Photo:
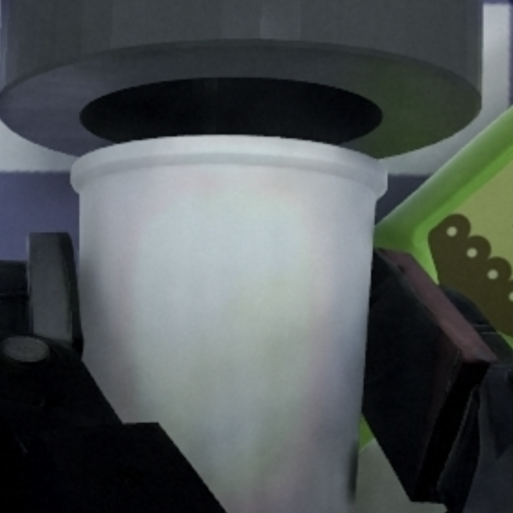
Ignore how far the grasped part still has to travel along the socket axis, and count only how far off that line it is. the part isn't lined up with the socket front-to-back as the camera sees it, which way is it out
forward, toward the camera
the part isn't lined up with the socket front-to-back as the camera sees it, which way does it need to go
back, away from the camera
